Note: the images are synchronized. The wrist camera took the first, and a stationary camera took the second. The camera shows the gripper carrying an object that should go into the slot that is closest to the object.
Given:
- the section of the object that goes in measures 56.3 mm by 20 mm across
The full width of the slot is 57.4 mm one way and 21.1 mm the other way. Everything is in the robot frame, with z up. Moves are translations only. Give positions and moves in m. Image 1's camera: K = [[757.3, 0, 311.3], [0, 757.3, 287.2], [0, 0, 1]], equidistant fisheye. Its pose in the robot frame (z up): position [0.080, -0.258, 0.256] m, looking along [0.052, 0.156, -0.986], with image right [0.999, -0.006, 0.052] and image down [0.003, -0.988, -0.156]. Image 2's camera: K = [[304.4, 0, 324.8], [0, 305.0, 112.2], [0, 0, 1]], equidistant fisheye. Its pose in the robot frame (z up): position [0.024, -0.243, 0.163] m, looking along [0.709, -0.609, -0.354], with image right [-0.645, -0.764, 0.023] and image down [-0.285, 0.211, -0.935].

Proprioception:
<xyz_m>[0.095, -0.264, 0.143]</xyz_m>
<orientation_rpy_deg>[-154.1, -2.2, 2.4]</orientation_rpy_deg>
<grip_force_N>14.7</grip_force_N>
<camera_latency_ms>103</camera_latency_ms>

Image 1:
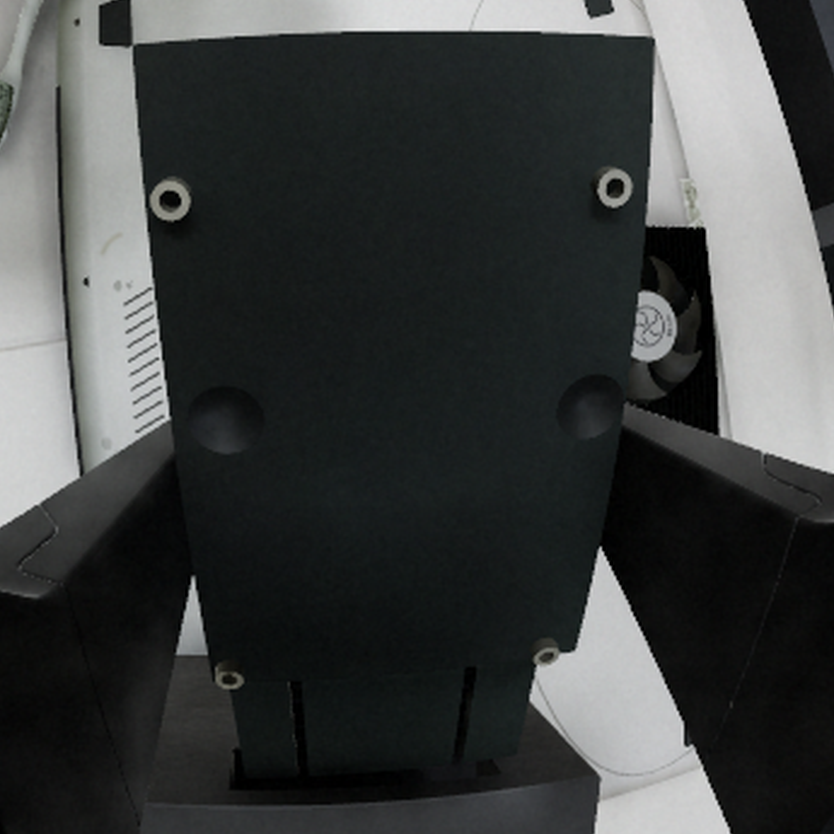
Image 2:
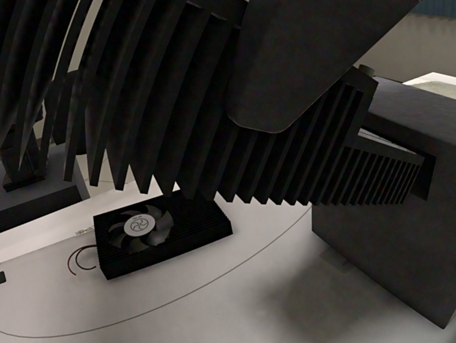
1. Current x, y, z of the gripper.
[0.095, -0.264, 0.143]
